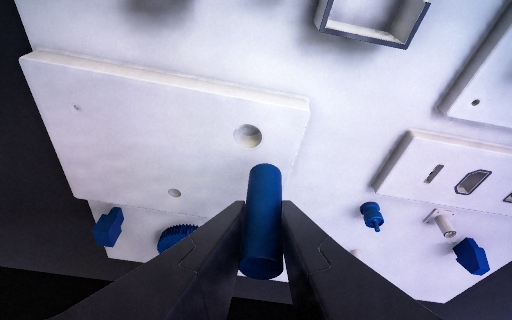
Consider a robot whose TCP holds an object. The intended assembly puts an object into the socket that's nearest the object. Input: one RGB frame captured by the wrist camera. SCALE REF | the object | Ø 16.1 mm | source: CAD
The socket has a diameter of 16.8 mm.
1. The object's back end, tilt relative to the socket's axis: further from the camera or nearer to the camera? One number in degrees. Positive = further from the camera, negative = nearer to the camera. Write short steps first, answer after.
Leading end at (265, 174)
30 mm back along its center line: (262, 224)
If it were straight, that would be at (263, 224)
The difference has a component of 0.1 px nearer to the camera
At about 1.51 px/mm, that's 0.1 / 1.51 = 0.1 mm
Its back end leans asin(0.1 / 30) = 0° that way
So: 0
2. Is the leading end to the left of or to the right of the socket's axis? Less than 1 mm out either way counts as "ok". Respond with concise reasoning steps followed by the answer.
Leading end at (265, 174), socket at (247, 137)
Gap along the axis ≈ 28.9 mm
Pushed straight in, it lands at (266, 141)
Its miss has a component of 19.5 px to the right
Scale that way ≈ 1.71 px/mm
Offset = 19.5 / 1.71 = 11.4 mm
So: right
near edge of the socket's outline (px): (248, 124)
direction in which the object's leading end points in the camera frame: [0.06, -0.63, 0.77]
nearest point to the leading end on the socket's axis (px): (242, 169)
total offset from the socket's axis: 11.6 mm
